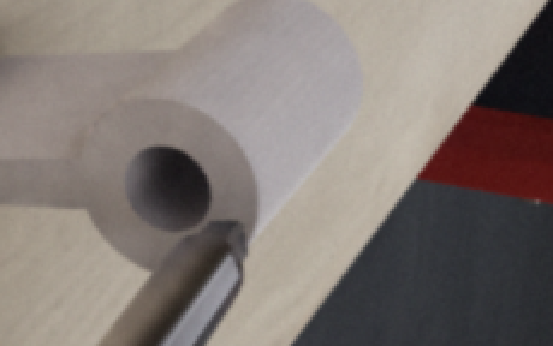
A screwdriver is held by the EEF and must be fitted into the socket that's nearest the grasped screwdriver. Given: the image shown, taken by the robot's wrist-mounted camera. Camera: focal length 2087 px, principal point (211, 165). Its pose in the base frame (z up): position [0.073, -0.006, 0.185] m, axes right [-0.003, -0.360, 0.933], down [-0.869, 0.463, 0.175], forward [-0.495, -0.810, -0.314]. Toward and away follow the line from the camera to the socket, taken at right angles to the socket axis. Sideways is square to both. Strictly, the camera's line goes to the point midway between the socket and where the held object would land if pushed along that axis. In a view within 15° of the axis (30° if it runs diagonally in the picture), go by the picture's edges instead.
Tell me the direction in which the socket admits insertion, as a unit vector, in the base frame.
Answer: [-0.10, -0.99, 0.00]

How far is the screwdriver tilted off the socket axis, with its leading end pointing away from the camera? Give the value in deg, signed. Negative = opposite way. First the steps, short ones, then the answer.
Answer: If it were straight, the screwdriver would be seen about 32° from end-on
It's seen about 25° from end-on
Its tail end leans 32 - 25 = 7° closer to the camera, so its leading end points farther from the camera
So: +7

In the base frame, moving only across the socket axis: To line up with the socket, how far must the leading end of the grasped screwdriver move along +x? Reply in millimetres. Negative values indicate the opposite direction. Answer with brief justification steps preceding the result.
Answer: Move right ≈ -10.1 mm, along [-0.59, 0.06, 0.80]
Move farther from the camera ≈ 5.3 mm, along [-0.80, 0.08, -0.59]
x: -10.1 × -0.59 + 5.3 × -0.8 = 1.7 mm
So: +1.7

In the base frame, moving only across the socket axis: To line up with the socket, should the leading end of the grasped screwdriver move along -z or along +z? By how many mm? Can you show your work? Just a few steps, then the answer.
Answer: Move right ≈ -10.1 mm, along [-0.59, 0.06, 0.80]
Move farther from the camera ≈ 5.3 mm, along [-0.80, 0.08, -0.59]
z: -10.1 × 0.8 + 5.3 × -0.59 = -11.2 mm
So: -z, 11.2 mm

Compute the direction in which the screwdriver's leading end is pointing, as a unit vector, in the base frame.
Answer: [-0.18, -0.98, -0.11]

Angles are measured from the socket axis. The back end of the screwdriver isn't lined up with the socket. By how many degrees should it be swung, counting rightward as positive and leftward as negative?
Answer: -2°

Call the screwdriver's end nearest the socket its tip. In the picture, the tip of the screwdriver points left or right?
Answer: left

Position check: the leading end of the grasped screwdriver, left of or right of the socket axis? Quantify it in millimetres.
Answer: Right, 10.1 mm

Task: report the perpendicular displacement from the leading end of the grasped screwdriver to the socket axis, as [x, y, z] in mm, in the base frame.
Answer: [1.8, -0.2, -11.2]
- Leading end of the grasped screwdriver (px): (235, 228)
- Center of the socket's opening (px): (167, 189)
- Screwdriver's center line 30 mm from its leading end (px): (172, 315)
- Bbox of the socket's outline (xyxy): [124, 145, 210, 232]
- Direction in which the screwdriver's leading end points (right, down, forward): [0.25, -0.31, 0.92]
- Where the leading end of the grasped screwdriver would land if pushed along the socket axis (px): (245, 216)
